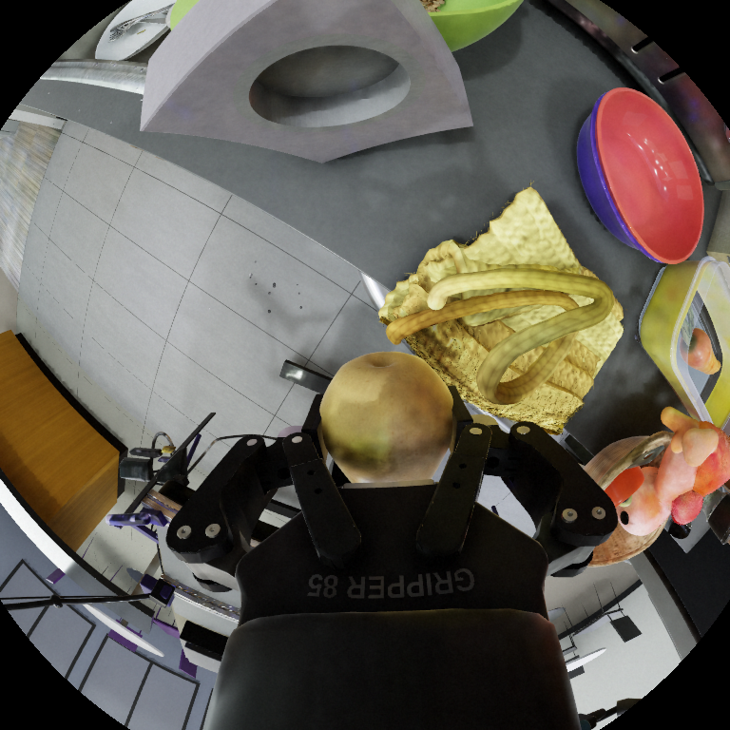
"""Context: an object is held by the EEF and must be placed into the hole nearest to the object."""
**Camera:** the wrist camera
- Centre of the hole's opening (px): (330, 93)
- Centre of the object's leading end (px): (380, 359)
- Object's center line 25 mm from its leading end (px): (385, 407)
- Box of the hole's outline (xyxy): [248, 45, 409, 127]
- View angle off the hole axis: 57°
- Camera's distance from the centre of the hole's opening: 13.9 cm
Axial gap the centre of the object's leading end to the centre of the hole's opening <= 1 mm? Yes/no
No
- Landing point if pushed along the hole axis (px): (351, 105)
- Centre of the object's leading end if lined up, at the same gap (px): (363, 371)
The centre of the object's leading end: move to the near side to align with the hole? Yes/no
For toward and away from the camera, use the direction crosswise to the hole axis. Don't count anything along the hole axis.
Yes
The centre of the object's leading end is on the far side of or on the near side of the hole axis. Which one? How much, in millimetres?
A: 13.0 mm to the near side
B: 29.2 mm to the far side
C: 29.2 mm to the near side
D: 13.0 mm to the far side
D
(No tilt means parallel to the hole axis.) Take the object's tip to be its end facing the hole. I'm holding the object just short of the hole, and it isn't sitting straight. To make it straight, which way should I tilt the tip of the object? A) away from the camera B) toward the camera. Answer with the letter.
A
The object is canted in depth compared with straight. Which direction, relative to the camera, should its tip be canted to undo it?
Away from the camera
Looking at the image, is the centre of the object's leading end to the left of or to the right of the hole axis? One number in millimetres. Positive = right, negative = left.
8.2
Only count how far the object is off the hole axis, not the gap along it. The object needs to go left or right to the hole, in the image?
Left
